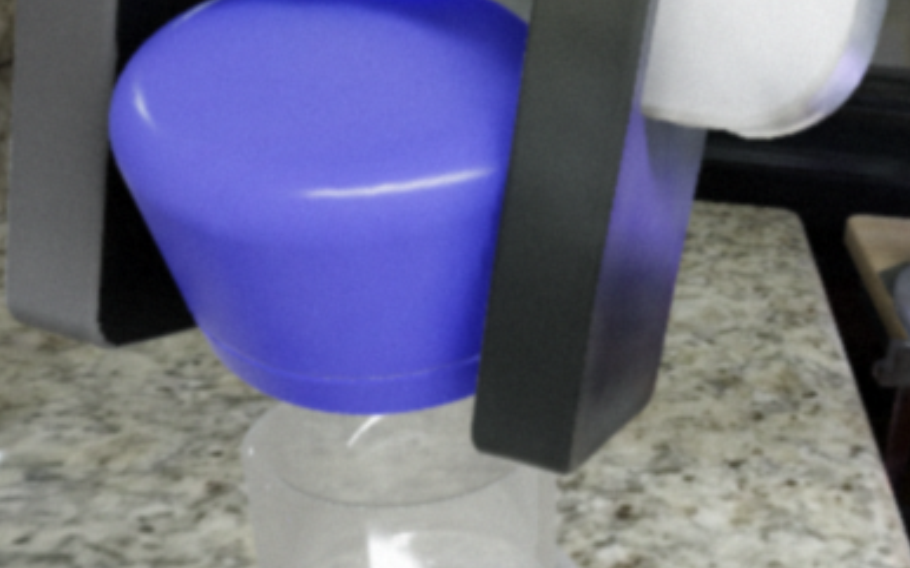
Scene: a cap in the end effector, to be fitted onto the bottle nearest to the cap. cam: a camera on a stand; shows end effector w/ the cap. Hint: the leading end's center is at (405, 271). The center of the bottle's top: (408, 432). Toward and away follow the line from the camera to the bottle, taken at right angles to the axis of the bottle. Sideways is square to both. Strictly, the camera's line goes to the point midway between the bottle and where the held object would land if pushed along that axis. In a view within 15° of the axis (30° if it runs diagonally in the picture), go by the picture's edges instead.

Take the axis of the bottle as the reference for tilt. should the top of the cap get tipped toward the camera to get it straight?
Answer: no
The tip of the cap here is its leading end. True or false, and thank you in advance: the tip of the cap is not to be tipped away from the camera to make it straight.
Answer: True
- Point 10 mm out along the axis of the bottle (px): (401, 329)
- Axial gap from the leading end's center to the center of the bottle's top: 14.5 mm
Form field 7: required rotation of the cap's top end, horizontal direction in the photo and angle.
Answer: Right, 9°
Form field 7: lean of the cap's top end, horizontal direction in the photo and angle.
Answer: Left, 9°
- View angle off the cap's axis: 46°
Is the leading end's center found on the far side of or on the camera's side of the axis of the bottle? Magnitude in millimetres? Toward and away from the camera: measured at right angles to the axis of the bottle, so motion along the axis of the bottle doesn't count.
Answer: Far side, 1.6 mm
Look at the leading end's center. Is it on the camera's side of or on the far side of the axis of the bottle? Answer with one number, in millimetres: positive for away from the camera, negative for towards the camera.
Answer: 1.6
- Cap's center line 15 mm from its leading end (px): (360, 121)
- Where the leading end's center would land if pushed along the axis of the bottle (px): (414, 422)
